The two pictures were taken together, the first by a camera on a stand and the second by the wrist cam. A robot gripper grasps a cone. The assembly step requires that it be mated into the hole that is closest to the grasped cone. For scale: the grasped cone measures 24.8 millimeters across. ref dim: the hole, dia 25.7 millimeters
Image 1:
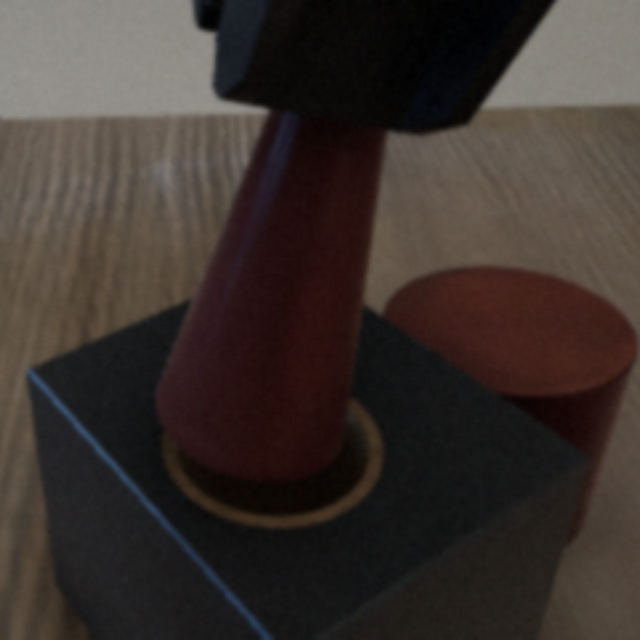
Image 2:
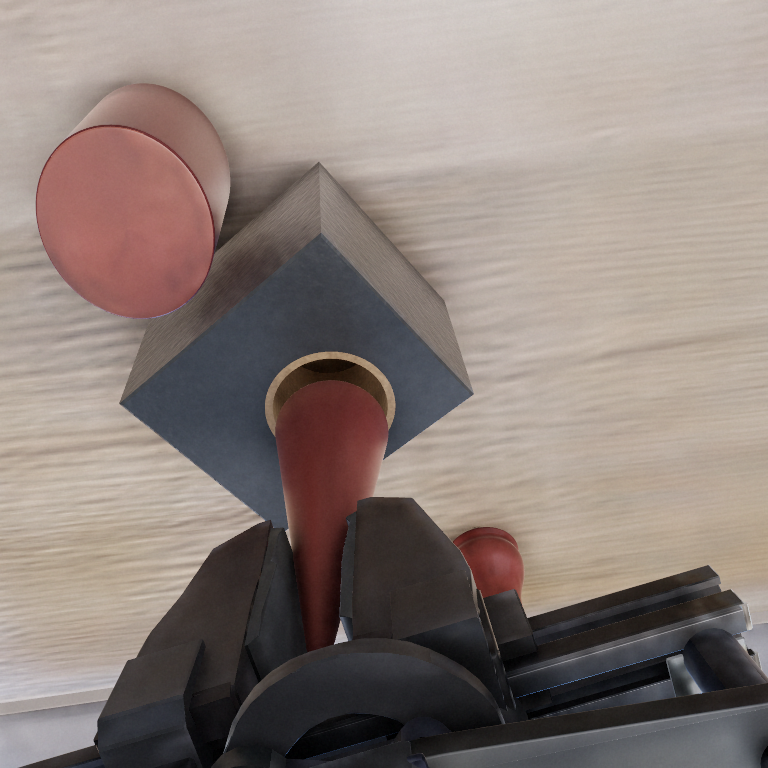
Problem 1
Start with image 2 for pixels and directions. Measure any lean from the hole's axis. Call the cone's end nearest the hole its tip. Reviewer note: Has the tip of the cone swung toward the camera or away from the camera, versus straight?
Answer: The tip has swung 11° away from the camera.
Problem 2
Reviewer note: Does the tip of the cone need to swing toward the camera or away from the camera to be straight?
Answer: The tip needs to swing 11° toward the camera.
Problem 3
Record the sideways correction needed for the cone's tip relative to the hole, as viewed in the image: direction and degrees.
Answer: Left, 2°
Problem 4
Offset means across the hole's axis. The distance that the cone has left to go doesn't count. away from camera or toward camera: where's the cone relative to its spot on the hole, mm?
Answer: away from camera, 3 mm
